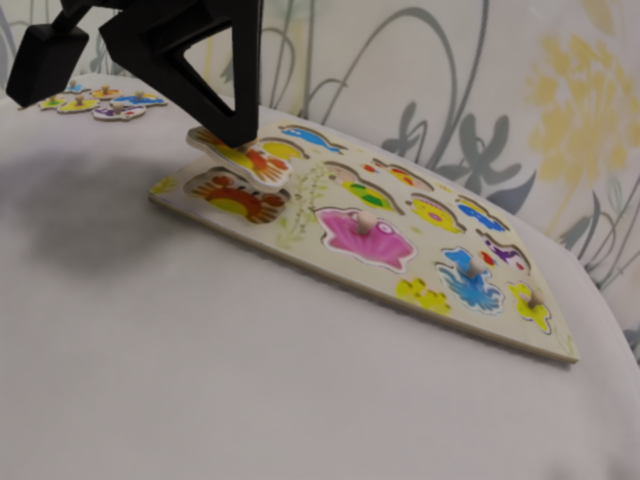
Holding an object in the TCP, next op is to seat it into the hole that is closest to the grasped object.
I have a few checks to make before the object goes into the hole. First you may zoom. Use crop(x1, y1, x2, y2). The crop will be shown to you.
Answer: crop(110, 80, 310, 280)
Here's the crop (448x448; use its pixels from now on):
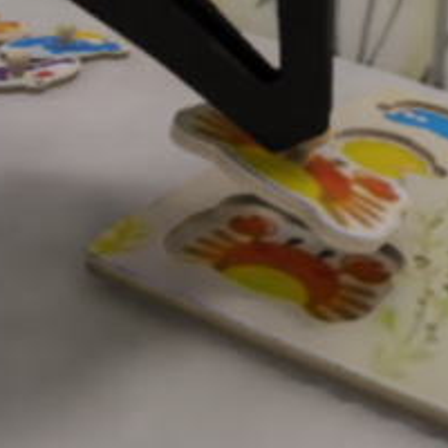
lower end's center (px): (293, 171)
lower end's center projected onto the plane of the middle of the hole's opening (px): (280, 247)
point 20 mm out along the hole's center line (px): (299, 177)
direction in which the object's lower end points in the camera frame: [-0.52, 0.70, 0.49]
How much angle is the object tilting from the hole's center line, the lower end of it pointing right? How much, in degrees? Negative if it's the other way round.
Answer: -15
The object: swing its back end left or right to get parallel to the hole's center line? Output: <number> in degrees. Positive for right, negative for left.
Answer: -15
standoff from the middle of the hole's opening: 21 mm
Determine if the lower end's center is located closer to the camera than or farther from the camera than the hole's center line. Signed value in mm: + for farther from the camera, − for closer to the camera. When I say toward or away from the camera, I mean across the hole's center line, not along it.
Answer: 0
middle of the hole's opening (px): (287, 247)
